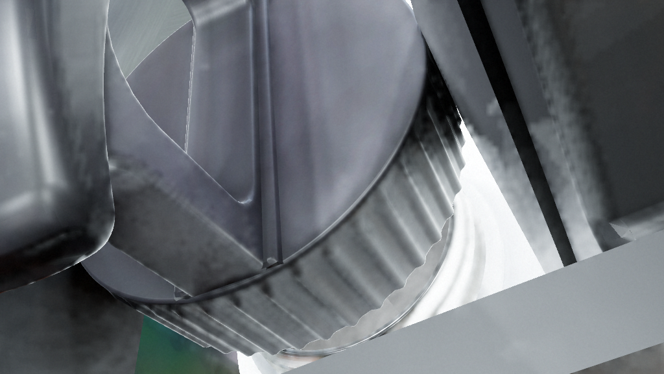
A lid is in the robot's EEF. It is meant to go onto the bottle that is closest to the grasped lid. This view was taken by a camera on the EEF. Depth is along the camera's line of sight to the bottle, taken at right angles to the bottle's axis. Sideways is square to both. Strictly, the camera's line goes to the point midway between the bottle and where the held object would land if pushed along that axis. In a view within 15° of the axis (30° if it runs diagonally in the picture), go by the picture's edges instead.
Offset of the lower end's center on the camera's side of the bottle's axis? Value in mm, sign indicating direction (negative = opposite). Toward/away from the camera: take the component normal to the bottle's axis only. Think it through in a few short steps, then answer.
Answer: Lower end at (292, 184), bottle at (330, 232)
Gap along the axis ≈ 21.6 mm
Pushed straight on, it lands at (339, 241)
Its miss has a component of 12.6 px nearer to the camera
Scale that way ≈ 3.44 px/mm
Offset = 12.6 / 3.44 = 3.7 mm
Final answer: 3.7

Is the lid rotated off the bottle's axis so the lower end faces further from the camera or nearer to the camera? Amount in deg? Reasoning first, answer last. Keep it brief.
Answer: Lower end at (292, 184)
30 mm back along its center line: (202, 80)
If it were straight, that would be at (203, 77)
The difference has a component of 2.6 px nearer to the camera
At about 3.28 px/mm, that's 2.6 / 3.28 = 0.8 mm
Its upper end leans asin(0.8 / 30) = 2° that way, so its lower end points further from the camera
Final answer: 2 degrees further

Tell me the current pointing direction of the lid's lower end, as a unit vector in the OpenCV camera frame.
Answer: [0.43, 0.54, 0.72]

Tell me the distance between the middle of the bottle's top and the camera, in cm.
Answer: 13.9 cm
